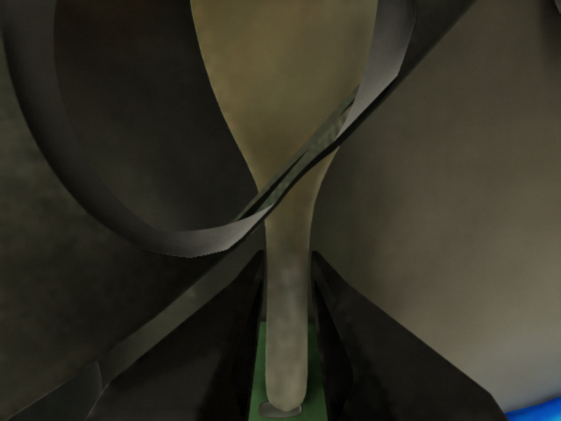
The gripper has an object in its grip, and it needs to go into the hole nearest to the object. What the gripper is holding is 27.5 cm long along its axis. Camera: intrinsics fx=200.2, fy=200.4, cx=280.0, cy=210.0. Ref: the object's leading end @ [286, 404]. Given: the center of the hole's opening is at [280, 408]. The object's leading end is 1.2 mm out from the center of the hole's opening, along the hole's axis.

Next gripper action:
Tilt the object's back end 6° nearer to the camera, pivoting on its leading end. Shift the object 4 mm to the left and 2 mm nearer to the camera. Then slide it straight in.
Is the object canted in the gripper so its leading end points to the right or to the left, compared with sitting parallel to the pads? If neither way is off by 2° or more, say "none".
none
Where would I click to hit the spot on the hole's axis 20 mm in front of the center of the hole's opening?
[280, 389]
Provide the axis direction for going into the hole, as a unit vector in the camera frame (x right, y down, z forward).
[0.00, 0.94, 0.34]
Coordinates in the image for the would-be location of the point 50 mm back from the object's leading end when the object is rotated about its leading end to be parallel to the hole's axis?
[287, 350]
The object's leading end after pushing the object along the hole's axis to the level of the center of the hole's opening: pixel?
[286, 405]
